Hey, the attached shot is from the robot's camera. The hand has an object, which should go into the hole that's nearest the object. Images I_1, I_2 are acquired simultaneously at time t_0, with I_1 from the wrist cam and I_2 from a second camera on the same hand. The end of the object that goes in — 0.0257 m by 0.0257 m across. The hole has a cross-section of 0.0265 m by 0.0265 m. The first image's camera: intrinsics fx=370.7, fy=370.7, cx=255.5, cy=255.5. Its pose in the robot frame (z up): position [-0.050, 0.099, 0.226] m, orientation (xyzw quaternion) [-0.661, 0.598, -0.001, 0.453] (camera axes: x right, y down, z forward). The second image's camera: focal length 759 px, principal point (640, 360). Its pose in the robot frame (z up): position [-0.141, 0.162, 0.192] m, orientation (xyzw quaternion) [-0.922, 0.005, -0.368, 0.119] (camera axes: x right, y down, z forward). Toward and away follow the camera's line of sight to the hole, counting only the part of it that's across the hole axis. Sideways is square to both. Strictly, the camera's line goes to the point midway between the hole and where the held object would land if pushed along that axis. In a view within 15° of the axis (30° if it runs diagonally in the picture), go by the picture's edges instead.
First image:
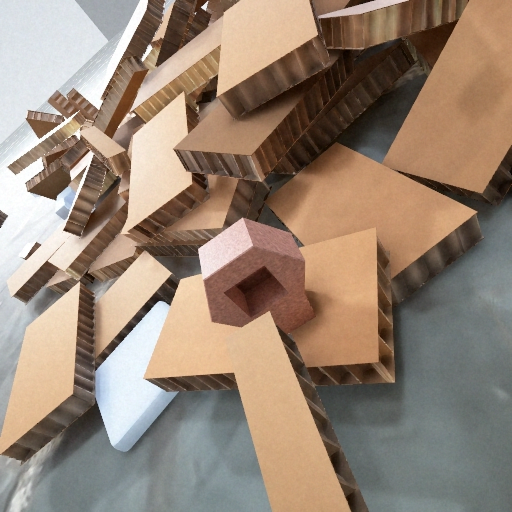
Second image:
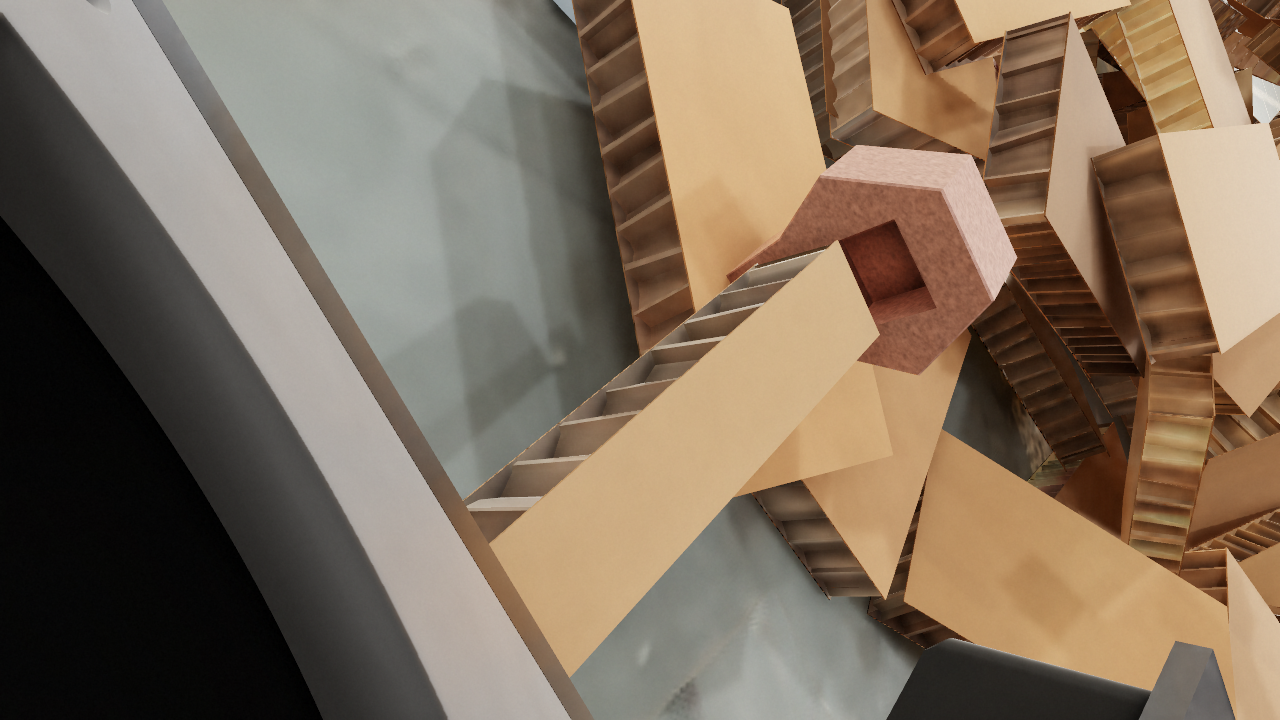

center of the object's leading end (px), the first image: (259, 335)
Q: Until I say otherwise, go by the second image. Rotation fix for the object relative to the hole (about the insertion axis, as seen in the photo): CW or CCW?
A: CCW
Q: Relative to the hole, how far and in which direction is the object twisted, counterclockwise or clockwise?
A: It's twisted 3.0° clockwise.
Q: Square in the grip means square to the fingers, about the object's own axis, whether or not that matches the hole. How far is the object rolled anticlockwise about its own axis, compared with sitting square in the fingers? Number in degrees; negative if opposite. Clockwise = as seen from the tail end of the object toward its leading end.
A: 1.1
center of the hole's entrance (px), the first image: (257, 292)
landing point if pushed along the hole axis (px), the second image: (850, 260)
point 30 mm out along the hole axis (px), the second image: (828, 329)
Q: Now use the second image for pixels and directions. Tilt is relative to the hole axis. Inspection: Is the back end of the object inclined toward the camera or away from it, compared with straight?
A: The back end is inclined 6.5° away from the camera.
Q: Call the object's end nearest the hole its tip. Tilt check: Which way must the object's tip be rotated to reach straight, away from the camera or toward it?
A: The tip must be rotated 6.5° away from the camera.
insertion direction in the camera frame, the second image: [0.55, -0.48, 0.68]
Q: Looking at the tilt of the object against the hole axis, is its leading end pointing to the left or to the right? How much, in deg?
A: 3.3° right
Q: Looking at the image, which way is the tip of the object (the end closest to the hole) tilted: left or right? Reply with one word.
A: right
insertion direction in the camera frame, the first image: [-0.21, -0.58, 0.79]
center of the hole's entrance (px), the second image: (870, 279)
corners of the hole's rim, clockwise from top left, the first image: (223, 292), (264, 265), (289, 293), (250, 317)
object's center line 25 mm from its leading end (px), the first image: (274, 379)
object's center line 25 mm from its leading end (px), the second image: (762, 347)
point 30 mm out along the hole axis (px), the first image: (270, 334)
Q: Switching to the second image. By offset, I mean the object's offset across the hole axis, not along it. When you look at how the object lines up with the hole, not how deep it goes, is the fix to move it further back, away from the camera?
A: Yes
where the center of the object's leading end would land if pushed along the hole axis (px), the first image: (249, 302)
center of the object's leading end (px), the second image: (815, 297)
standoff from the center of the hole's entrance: 24 mm
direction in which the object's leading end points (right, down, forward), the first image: [-0.28, -0.65, 0.70]
